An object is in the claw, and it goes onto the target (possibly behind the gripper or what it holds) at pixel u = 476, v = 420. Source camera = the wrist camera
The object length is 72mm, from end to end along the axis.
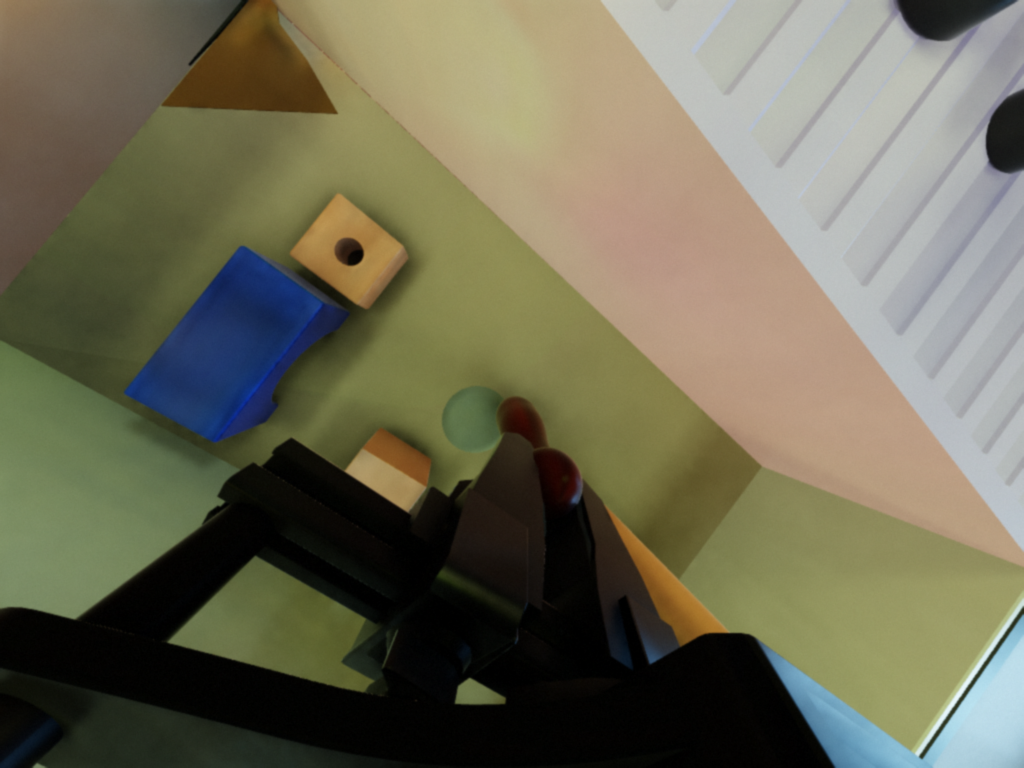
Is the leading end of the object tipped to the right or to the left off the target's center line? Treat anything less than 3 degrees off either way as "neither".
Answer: right

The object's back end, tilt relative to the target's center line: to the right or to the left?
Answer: left

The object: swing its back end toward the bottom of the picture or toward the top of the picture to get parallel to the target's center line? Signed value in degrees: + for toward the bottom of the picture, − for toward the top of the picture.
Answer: -4

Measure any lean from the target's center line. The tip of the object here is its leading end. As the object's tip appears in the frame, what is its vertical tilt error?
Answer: Tip tilted up

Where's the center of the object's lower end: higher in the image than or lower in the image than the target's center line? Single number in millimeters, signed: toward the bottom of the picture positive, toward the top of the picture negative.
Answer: -5.2

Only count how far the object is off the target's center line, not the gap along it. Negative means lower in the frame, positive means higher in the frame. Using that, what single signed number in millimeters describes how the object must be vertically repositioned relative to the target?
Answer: -5.2 mm
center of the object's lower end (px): [514, 413]
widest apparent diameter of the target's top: 69 px
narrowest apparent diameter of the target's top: 66 px
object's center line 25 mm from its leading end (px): [523, 431]
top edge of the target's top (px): [476, 386]
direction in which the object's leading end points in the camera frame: [-0.14, -0.20, 0.97]
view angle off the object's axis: 19 degrees

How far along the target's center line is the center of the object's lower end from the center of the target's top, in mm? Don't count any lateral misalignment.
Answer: Unclear from nearly end-on: about 2 to 18 mm. A side view would help.
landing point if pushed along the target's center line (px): [509, 408]
